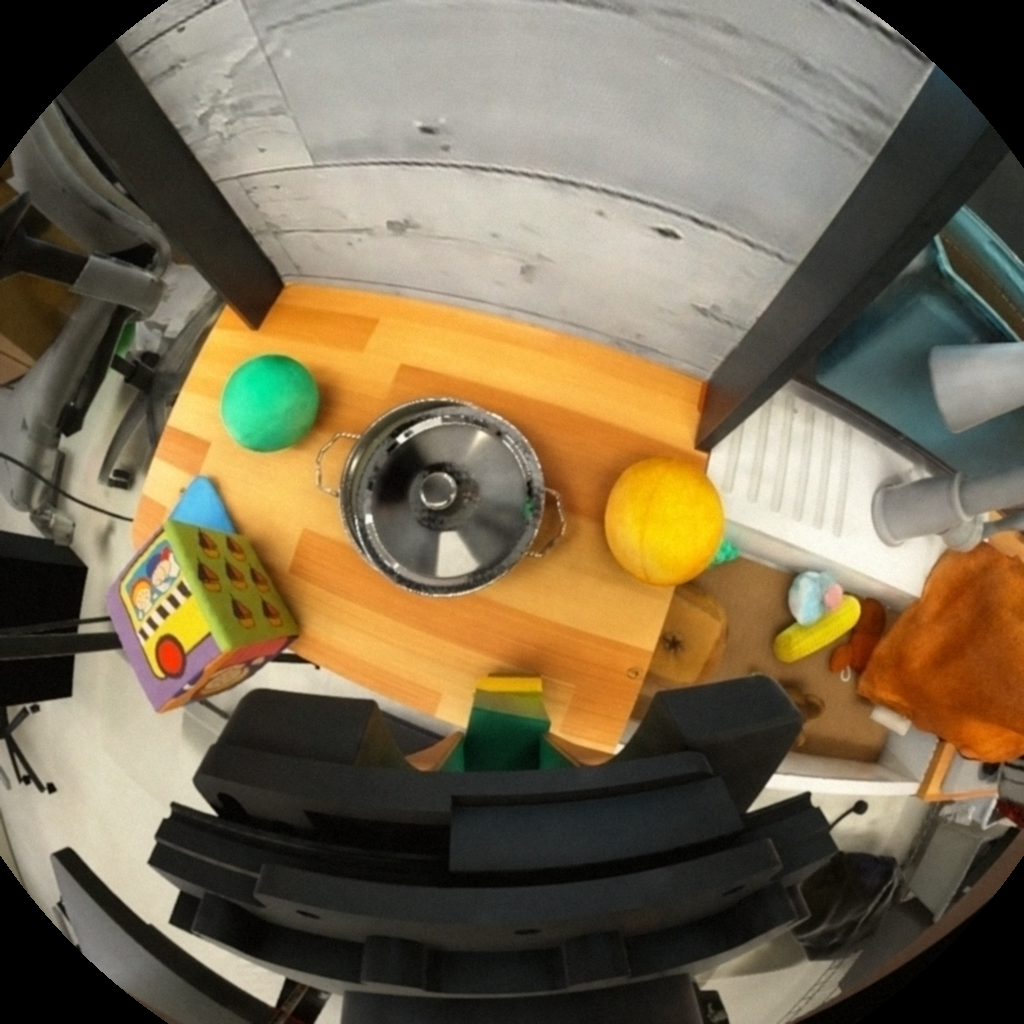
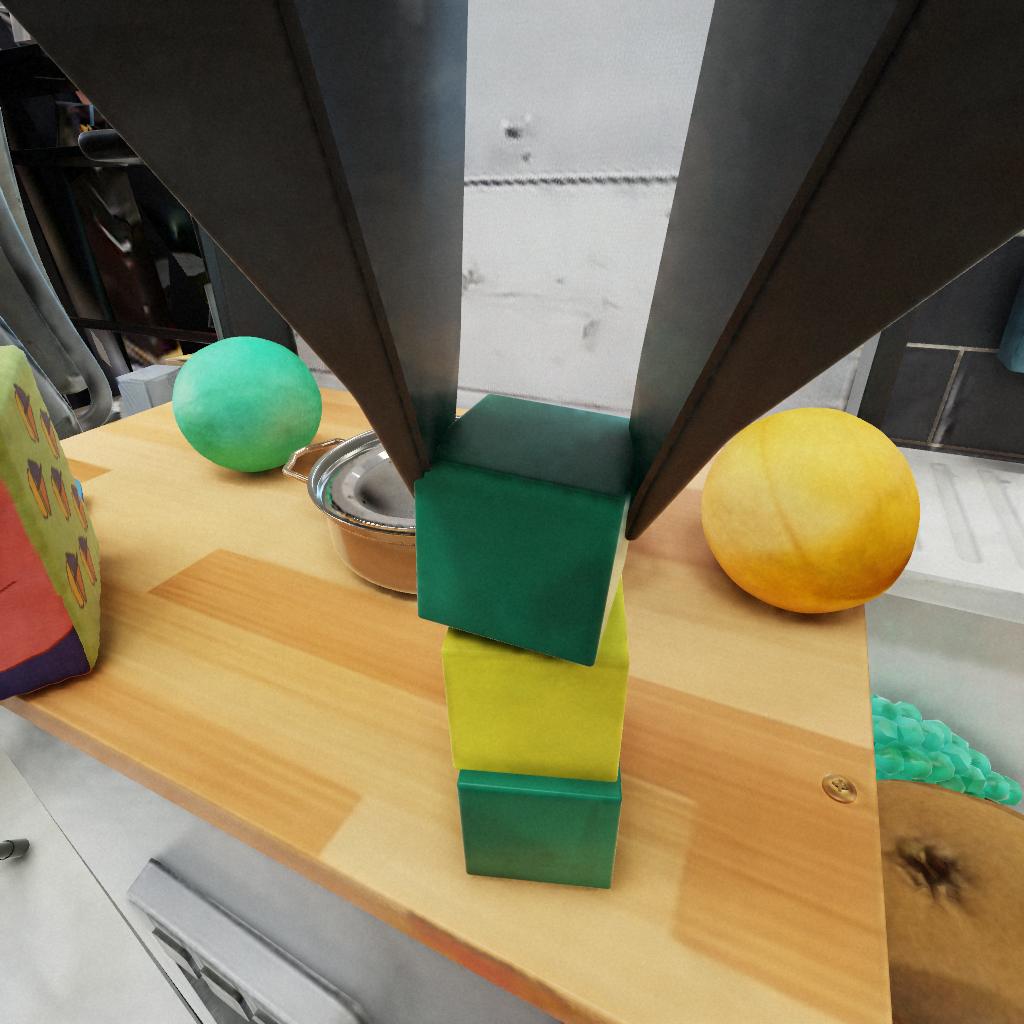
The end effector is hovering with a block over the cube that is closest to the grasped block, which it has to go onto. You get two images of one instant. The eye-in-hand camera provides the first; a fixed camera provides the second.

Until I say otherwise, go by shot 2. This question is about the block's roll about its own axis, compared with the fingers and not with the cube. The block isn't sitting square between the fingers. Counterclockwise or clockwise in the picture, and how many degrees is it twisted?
Clockwise, 13°

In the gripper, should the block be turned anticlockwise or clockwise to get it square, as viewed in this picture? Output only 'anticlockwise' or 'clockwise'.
anticlockwise

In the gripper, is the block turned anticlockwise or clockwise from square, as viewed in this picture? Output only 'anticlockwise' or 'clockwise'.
clockwise

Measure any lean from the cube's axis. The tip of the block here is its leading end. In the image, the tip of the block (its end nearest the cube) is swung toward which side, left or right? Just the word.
left

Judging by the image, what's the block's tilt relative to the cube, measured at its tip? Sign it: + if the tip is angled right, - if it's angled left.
-5°

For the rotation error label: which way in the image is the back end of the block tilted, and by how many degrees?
Right, 5°

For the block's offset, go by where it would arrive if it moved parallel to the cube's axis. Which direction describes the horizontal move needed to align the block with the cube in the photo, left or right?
Right

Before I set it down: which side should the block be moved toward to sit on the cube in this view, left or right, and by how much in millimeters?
Right, 1.9 millimeters

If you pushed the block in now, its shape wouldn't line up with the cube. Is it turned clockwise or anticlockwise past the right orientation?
It's turned clockwise past it.

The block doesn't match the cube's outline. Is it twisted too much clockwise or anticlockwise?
clockwise

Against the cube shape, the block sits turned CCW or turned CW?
CW
